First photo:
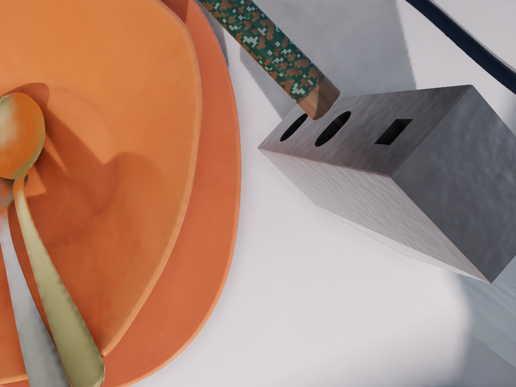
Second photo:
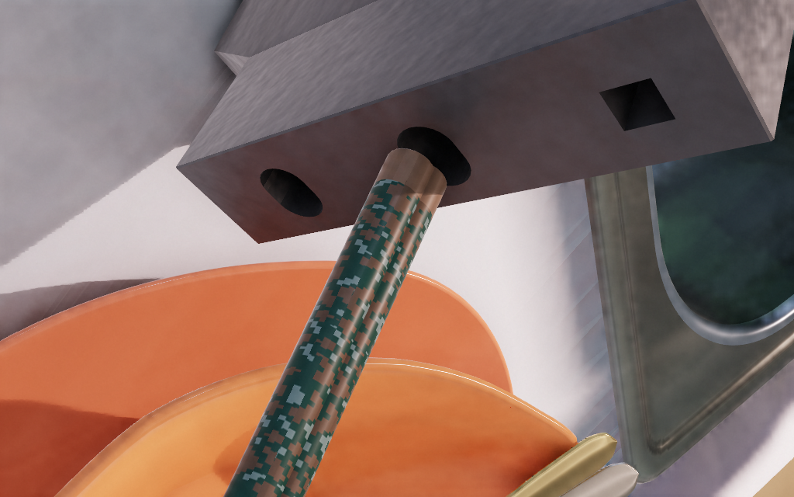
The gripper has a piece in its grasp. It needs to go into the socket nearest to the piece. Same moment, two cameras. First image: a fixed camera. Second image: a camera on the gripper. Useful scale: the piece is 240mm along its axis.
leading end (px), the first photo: (327, 106)
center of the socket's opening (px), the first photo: (332, 128)
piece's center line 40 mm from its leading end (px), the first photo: (243, 19)
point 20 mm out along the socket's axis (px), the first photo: (293, 87)
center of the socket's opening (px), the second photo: (433, 157)
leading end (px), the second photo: (418, 169)
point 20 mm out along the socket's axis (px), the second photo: (398, 234)
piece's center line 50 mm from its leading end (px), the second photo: (310, 397)
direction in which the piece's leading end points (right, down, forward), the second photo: [0.36, -0.78, 0.51]
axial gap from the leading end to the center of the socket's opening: 7.1 mm
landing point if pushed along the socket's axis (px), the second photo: (430, 143)
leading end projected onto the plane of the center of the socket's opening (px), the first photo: (341, 121)

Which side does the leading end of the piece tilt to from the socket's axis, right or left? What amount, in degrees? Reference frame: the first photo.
right, 1°

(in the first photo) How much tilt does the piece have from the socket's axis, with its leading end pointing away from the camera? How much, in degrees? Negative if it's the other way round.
-1

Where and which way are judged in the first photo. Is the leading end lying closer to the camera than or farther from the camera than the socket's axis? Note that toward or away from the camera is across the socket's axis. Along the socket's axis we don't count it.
closer

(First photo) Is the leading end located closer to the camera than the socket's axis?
yes

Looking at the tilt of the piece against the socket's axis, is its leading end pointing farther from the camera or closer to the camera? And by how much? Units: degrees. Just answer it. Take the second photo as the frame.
closer, 1°
